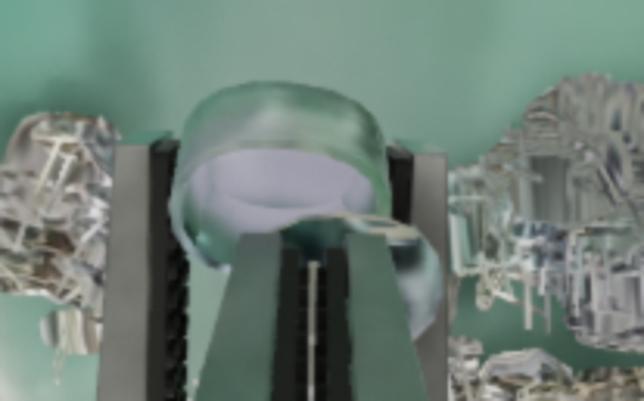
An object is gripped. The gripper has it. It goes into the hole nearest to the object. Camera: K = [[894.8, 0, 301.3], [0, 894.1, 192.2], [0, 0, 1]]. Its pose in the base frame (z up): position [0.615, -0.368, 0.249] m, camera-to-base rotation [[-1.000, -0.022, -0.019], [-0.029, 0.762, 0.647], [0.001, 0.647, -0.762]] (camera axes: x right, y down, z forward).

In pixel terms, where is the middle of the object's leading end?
(343, 284)
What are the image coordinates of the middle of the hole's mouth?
(279, 215)
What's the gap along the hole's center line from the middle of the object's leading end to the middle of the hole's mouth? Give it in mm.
5 mm
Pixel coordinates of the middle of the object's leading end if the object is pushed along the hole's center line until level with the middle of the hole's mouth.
(341, 255)
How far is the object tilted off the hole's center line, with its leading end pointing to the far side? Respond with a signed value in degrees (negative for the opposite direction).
+13
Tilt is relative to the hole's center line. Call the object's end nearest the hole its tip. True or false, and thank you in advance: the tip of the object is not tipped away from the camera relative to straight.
False
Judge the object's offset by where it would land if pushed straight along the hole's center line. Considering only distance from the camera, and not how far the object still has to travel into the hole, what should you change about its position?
Move it closer to the camera
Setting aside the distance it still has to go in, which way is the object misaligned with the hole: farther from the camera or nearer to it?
Farther
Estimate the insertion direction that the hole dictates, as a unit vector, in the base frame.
[0.00, 0.00, -1.00]
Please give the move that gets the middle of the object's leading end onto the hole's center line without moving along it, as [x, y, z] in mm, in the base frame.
[7.9, -6.6, 0.0]
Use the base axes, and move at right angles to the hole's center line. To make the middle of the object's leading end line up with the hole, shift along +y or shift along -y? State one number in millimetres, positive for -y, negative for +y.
+7
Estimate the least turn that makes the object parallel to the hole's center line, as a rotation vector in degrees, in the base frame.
[-13, -2, 0]
